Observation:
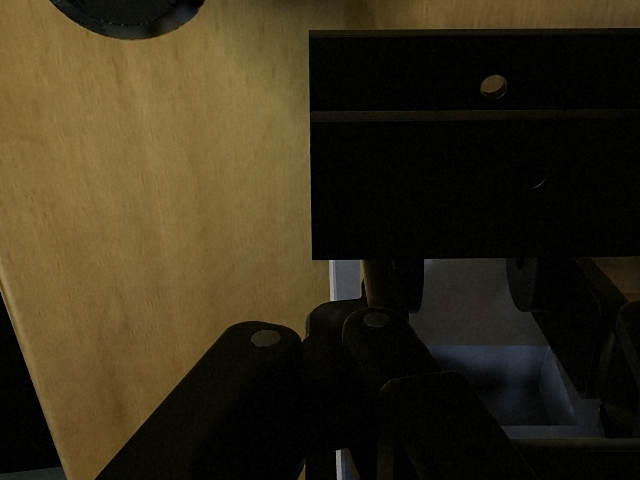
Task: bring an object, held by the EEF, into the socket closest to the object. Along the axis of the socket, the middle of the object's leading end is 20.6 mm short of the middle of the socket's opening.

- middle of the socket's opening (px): (487,383)
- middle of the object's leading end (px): (461,296)
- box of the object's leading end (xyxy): [381, 277, 544, 316]
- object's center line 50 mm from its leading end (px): (496,107)
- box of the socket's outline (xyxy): [405, 345, 579, 425]
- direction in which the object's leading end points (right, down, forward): [0.00, 0.76, 0.65]
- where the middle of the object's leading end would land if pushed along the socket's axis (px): (449,358)
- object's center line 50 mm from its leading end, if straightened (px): (496,99)

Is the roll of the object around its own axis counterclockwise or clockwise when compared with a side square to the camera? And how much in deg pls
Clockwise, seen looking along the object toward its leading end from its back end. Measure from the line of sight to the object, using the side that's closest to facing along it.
counterclockwise, 17.0°

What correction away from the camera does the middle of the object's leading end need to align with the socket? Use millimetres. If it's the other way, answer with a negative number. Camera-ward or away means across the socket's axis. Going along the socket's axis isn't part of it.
-5.2

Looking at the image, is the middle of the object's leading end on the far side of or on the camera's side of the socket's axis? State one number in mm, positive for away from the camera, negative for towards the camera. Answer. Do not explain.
5.2

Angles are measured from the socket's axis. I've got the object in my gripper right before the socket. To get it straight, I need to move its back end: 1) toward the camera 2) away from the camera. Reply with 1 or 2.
2

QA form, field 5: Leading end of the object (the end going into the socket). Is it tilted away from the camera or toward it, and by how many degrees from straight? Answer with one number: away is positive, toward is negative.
3.9°

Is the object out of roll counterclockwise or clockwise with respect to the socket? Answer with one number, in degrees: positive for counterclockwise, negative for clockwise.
0.5
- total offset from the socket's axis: 11.2 mm
